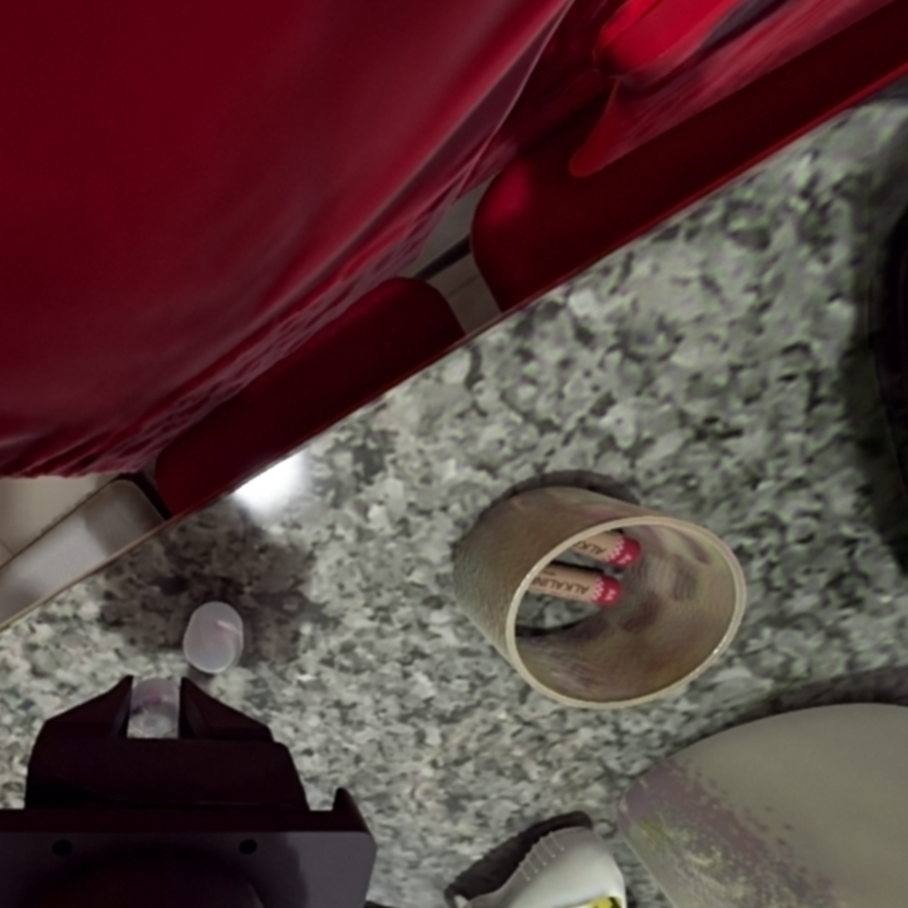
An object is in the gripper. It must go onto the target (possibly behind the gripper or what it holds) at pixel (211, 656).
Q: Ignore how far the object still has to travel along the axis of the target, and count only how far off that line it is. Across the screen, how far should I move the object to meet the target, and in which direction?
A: 21.0 mm to the right
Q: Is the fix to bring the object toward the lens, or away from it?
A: Toward the lens, 18.4 mm.
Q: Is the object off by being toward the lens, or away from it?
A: Away from the lens, 18.4 mm.
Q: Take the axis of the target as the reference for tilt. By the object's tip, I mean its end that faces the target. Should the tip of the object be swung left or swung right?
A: It should be swung right.
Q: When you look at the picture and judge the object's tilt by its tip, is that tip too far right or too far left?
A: The tip is too far left.
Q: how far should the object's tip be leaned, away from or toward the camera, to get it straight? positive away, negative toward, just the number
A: +5.0°
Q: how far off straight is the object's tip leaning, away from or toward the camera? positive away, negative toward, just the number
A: -5.0°
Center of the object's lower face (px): (155, 695)
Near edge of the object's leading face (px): (159, 676)
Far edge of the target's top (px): (207, 670)
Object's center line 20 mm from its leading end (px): (153, 731)
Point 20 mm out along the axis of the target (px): (206, 682)
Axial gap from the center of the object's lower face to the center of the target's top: 13.8 mm
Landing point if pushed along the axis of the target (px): (161, 676)
